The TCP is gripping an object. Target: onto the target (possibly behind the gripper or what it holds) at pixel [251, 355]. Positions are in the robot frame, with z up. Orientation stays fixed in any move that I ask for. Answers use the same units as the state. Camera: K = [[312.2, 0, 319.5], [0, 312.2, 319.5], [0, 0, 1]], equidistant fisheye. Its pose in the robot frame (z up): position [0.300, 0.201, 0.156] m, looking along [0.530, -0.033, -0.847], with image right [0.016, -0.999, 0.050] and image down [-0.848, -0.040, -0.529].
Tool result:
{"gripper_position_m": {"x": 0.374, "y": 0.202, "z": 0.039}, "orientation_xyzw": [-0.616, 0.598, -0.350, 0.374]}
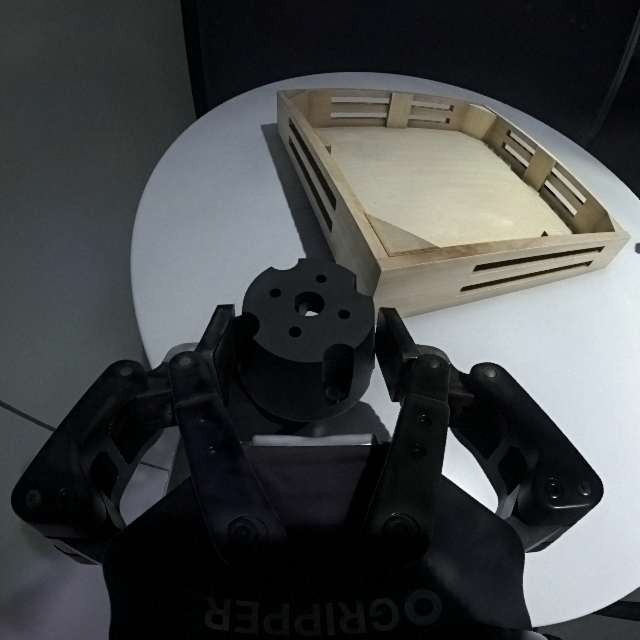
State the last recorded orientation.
[-0.616, 0.598, -0.350, 0.374]

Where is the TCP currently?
{"x": 0.374, "y": 0.202, "z": 0.039}
